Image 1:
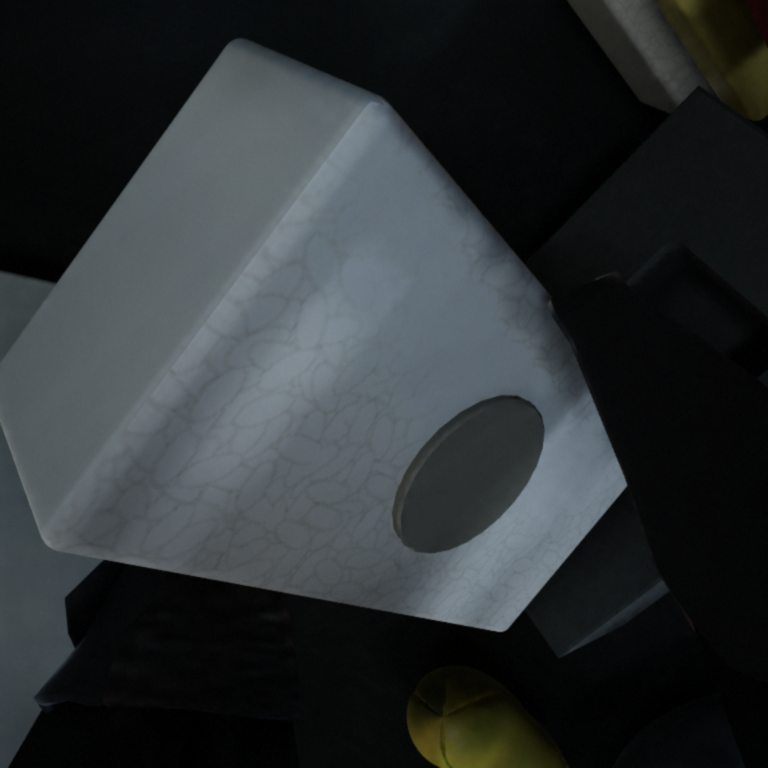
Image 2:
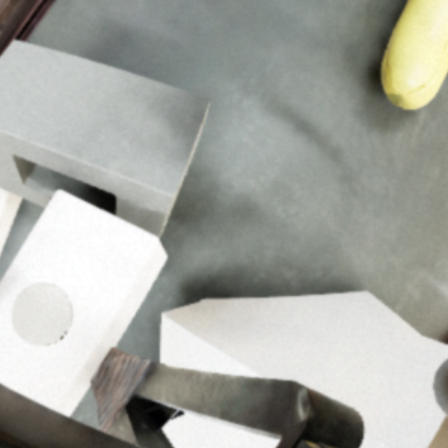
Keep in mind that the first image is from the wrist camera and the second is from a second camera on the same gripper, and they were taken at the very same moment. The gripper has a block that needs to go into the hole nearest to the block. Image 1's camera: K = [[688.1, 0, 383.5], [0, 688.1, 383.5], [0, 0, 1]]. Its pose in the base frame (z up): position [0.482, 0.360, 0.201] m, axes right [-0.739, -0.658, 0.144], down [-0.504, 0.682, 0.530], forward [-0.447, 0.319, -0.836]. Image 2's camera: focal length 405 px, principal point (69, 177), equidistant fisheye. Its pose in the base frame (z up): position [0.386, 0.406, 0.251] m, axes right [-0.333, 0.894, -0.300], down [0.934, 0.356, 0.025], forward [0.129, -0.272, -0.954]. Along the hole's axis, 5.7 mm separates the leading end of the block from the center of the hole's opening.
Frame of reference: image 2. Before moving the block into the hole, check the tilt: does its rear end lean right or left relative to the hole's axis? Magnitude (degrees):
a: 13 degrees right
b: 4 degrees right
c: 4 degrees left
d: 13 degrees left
c

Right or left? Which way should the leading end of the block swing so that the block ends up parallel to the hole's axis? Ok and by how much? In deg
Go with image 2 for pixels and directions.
Left, 4 degrees

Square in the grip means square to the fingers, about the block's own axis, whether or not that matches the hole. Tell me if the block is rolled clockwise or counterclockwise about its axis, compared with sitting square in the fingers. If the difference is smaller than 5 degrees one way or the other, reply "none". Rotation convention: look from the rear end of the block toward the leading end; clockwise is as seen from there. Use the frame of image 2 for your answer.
Counterclockwise

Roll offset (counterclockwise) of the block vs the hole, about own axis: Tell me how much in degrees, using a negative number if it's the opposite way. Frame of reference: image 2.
13

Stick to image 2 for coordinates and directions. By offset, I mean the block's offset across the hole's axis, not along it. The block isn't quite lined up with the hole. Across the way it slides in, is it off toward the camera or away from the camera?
toward

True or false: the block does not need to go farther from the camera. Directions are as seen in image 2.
False

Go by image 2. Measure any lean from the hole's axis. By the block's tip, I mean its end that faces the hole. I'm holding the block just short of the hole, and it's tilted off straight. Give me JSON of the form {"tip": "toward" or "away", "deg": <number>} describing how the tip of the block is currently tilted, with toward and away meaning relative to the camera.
{"tip": "toward", "deg": 11}

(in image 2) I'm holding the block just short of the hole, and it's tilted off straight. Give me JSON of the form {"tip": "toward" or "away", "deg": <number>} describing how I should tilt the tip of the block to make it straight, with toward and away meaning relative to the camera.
{"tip": "away", "deg": 11}

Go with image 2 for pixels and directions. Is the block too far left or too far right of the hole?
right

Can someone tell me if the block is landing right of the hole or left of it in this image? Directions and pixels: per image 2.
It's landing right of it.

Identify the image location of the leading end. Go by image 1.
(532, 490)

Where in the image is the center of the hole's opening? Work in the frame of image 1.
(629, 379)

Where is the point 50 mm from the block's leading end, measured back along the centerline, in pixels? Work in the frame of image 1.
(324, 367)

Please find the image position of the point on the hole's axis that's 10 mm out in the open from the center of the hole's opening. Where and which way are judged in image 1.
(610, 367)

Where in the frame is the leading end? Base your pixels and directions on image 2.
(114, 222)

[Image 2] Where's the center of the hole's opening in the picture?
(65, 189)

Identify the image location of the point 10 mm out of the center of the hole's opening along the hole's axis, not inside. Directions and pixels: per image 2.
(51, 214)

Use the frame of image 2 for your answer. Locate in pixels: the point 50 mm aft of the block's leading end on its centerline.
(32, 356)

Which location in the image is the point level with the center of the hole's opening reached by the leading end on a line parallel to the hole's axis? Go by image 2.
(121, 207)

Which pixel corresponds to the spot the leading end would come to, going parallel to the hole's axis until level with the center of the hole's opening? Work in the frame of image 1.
(546, 491)
